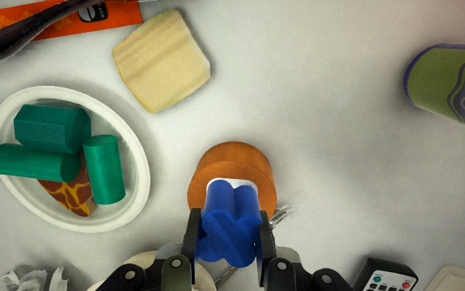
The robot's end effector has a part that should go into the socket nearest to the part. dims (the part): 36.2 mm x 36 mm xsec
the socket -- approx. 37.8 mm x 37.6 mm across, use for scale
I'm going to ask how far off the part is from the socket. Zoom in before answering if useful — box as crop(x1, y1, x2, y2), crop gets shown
crop(160, 60, 340, 240)
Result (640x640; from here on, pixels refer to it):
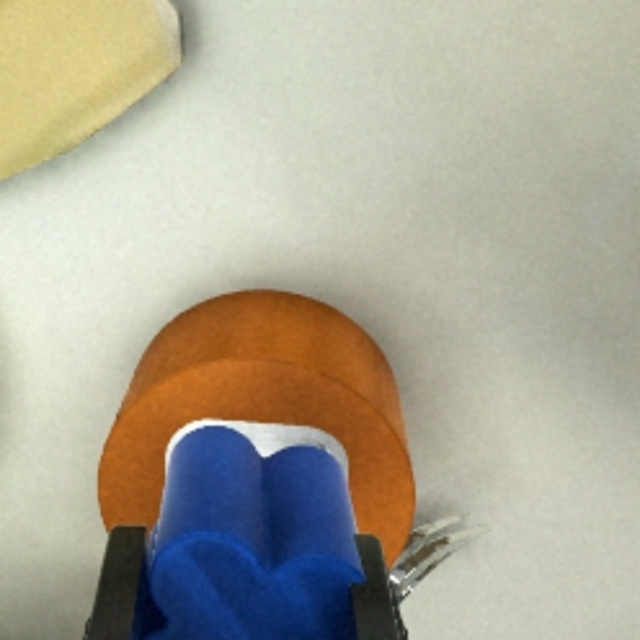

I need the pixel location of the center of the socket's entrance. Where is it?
[254, 501]

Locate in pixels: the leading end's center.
[247, 513]

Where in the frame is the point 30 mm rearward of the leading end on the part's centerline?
[246, 605]

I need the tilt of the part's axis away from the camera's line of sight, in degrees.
30.6 deg

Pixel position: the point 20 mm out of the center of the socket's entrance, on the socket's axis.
[248, 555]

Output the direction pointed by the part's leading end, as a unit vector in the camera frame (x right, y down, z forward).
[-0.01, -0.30, 0.95]

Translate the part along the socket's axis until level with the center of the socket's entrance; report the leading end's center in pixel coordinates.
[255, 442]

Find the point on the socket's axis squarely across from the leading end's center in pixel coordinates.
[246, 578]

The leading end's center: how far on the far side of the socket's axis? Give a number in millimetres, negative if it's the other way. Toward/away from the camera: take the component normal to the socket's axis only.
-16.1

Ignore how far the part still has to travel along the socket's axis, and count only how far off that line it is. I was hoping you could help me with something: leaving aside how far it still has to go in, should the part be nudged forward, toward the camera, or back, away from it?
back

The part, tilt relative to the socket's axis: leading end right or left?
Left

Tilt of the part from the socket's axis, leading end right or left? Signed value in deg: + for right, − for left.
-3.5

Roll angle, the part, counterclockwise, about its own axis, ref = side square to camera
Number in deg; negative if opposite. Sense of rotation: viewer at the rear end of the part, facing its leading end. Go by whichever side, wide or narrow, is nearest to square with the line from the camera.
-13.9

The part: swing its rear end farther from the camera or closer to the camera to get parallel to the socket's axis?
Farther

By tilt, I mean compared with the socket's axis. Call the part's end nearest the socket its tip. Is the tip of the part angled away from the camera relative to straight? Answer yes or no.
yes

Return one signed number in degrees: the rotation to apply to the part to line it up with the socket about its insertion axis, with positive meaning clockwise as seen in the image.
-11.3

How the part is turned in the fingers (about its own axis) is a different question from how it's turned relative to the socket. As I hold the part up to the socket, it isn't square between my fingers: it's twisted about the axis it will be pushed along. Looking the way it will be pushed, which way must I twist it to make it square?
Counterclockwise

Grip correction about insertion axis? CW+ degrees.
-11.5°
